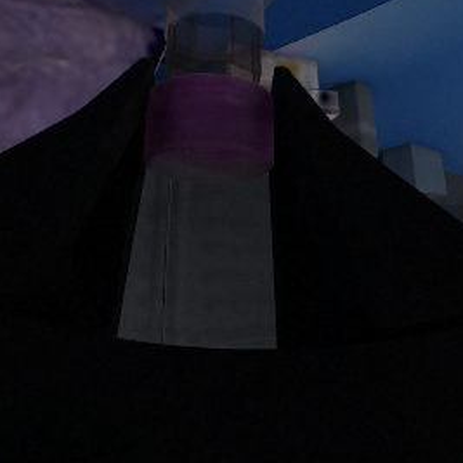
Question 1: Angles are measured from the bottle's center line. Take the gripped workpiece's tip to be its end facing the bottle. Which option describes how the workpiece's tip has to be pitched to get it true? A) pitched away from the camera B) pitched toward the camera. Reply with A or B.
B
